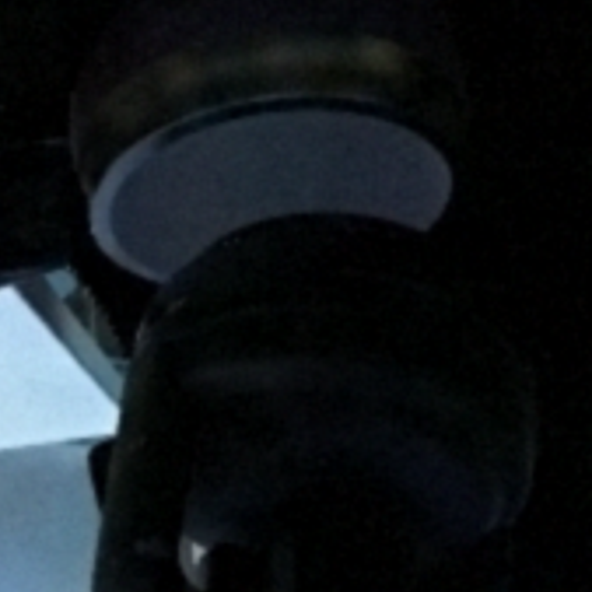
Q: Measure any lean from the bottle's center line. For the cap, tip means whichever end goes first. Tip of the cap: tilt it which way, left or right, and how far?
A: 11° to the left

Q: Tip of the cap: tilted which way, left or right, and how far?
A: 11° to the right

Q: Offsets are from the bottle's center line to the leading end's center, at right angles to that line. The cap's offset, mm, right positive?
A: 7 mm

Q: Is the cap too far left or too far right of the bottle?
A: right

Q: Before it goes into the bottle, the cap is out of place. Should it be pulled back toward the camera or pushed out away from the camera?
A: Pulled back

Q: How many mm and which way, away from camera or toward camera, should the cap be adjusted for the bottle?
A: 7 mm toward the camera.

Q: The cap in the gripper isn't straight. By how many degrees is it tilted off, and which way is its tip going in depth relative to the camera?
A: 21°, tip away from the camera

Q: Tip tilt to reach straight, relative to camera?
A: 21° toward the camera.

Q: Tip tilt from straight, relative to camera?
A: 21° away from the camera.
